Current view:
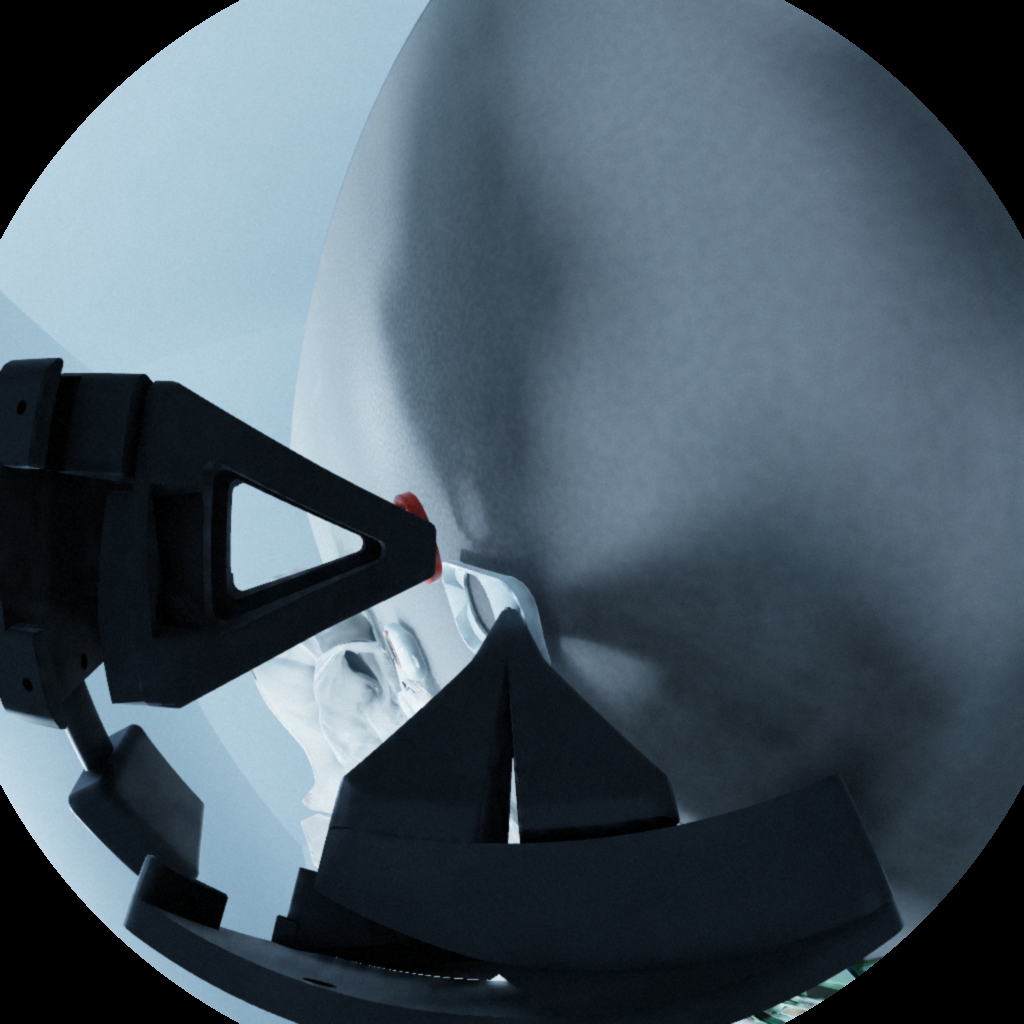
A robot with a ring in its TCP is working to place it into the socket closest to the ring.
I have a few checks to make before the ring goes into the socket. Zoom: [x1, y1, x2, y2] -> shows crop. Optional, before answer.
[300, 250, 800, 750]
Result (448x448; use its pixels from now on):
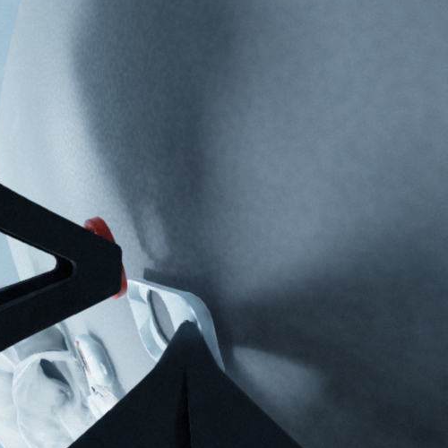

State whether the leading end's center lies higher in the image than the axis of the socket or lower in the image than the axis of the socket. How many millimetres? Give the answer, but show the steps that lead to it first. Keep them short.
Leading end at (109, 256), socket at (165, 332)
Gap along the axis ≈ 8.9 mm
Pushed straight in, it lands at (132, 248)
Its miss has a component of 91.2 px toward the top of the picture
Scale that way ≈ 2.89 px/mm
Offset = 91.2 / 2.89 = 31.6 mm
Answer: 31.6 mm higher

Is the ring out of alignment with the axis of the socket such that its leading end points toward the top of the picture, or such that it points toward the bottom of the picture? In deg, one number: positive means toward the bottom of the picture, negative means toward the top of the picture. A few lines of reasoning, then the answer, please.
Leading end at (109, 256)
10 mm back along its center line: (82, 266)
If it were straight, that would be at (82, 266)
The difference has a component of 0.6 px toward the bottom of the picture
At about 3.04 px/mm, that's 0.6 / 3.04 = 0.2 mm
Its rear end leans asin(0.2 / 10) = 1° that way, so its leading end points toward the top of the picture
Answer: -1

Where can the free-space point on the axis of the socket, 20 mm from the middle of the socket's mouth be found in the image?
(115, 356)

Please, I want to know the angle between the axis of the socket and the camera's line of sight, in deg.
69

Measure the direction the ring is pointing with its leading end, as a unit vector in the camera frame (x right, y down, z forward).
[0.80, -0.31, 0.51]
